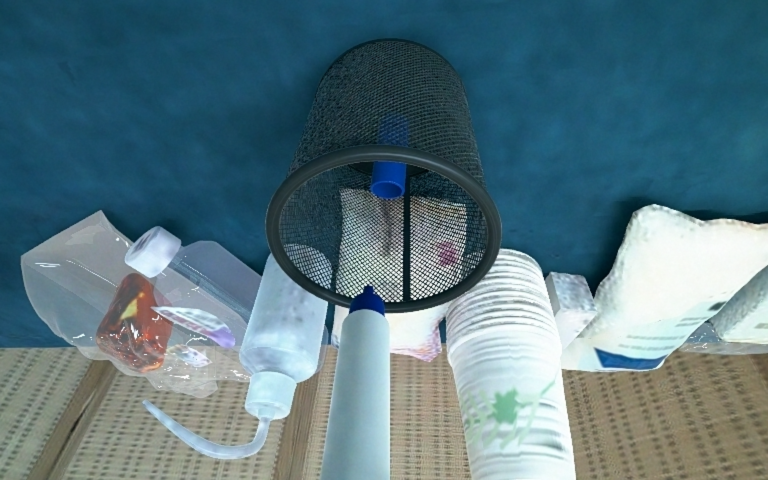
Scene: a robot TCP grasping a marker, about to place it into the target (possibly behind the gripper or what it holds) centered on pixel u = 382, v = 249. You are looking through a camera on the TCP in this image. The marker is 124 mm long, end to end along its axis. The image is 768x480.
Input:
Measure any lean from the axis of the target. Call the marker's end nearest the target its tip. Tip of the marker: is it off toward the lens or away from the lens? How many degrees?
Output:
Away from the lens, 17°
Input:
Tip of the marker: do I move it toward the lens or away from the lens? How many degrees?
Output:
Toward the lens, 17°
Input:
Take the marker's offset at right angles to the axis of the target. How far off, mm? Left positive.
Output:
4 mm
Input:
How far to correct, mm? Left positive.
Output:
-4 mm
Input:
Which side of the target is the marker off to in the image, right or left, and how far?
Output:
Left, 4 mm
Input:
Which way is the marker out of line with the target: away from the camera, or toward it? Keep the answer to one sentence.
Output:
It is out of line away from the camera.
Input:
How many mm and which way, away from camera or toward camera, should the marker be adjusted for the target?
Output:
15 mm toward the camera.
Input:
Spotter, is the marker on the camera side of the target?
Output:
No
